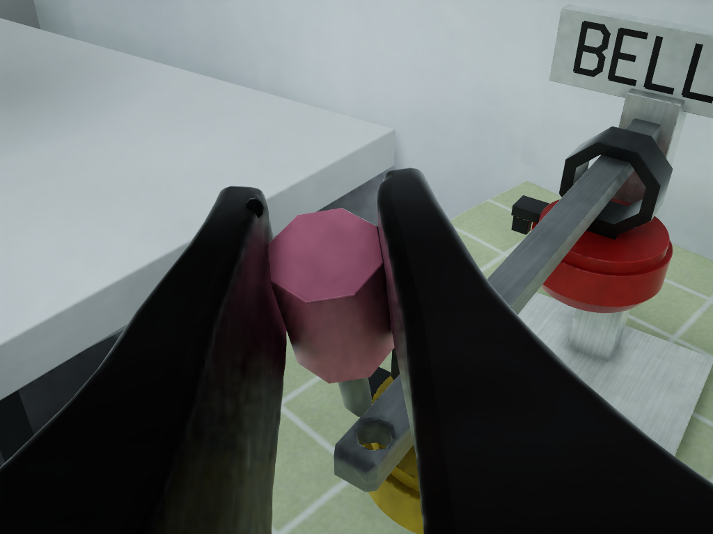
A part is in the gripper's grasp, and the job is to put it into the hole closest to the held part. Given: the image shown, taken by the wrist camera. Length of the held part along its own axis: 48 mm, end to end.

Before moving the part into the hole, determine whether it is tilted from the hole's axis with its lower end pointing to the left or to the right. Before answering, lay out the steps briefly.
Lower end at [360, 412]
30 mm back along its center line: [340, 325]
If it were straight, that would be at [363, 280]
The difference has a component of 19.8 px to the left
At about 6.43 px/mm, that's 19.8 / 6.43 = 3.1 mm
Its top leans asin(3.1 / 30) = 6° that way, so its lower end points to the right
Answer: right

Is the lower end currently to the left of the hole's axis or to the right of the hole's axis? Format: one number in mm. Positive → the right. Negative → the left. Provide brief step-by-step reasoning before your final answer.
Lower end at [360, 412], hole at [374, 433]
Gap along the axis ≈ 2.2 mm
Pushed straight in, it lands at [360, 420]
Its miss has a component of 14.5 px to the left
Scale that way ≈ 5.45 px/mm
Offset = 14.5 / 5.45 = 2.7 mm
Answer: -2.7

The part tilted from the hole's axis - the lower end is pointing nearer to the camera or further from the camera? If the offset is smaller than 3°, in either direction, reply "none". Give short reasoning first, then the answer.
If it were straight, the part would be seen about 43° from end-on
It's seen about 26° from end-on
Its top leans 43 - 26 = 17° nearer to the camera, so its lower end points further from the camera
Answer: further

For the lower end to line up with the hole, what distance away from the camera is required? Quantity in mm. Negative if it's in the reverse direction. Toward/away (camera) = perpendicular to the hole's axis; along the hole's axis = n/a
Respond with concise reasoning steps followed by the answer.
Lower end at [360, 412], hole at [374, 433]
Gap along the axis ≈ 2.2 mm
Pushed straight in, it lands at [360, 420]
Its miss has a component of 12.6 px further from the camera
Scale that way ≈ 4.12 px/mm
Offset = 12.6 / 4.12 = 3.1 mm
Answer: -3.1
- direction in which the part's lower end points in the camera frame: [0.10, 0.60, 0.80]
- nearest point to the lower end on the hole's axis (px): [374, 425]
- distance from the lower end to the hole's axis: 4.1 mm
